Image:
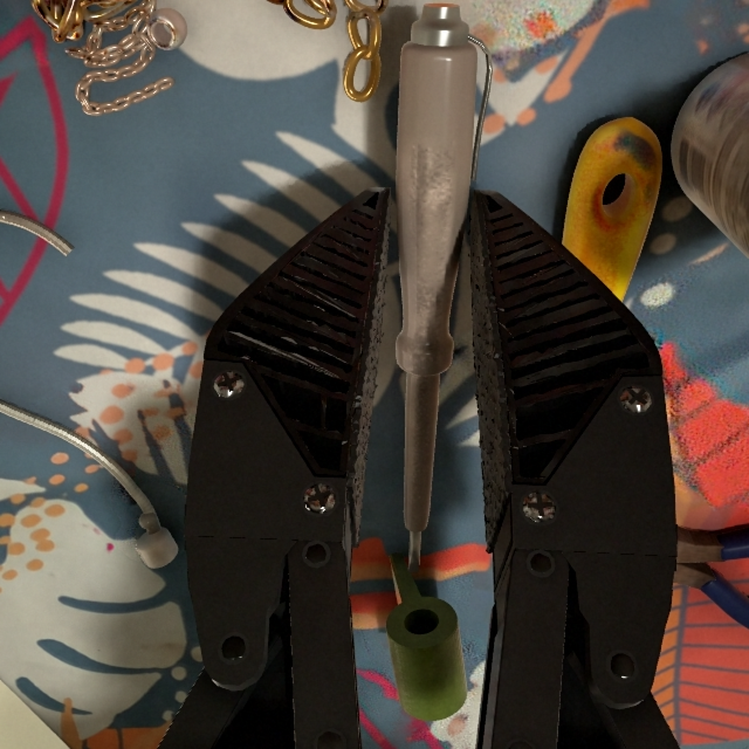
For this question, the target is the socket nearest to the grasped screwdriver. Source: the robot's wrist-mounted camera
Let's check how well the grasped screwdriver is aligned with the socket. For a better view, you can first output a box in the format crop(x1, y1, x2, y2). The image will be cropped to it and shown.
crop(310, 490, 530, 710)
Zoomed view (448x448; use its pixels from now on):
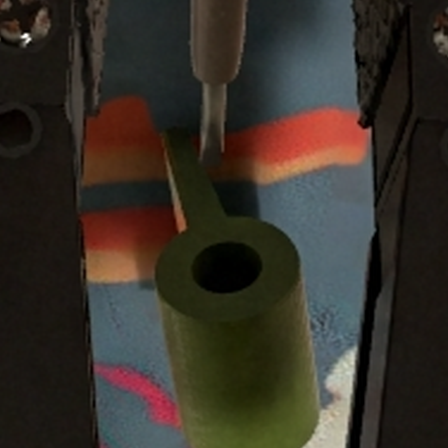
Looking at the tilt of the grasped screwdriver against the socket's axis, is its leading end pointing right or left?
left
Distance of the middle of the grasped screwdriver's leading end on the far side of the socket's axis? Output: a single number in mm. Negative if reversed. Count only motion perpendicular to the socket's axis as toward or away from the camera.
-2
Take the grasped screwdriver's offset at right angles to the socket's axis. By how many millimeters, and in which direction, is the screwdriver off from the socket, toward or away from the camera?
2 mm toward the camera
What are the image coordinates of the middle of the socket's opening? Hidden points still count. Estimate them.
[226, 267]
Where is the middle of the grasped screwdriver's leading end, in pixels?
[210, 164]
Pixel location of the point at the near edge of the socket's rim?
[230, 292]
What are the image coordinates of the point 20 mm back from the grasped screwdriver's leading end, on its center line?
[217, 38]
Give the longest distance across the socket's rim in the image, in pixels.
71 px
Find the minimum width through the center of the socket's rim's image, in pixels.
51 px
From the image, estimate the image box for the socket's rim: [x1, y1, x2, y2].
[191, 241, 262, 293]
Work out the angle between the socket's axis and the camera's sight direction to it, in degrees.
47 deg
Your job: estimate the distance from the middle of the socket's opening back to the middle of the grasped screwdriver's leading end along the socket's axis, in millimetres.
19 mm
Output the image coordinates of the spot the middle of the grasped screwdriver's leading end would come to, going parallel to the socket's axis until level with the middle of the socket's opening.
[228, 276]
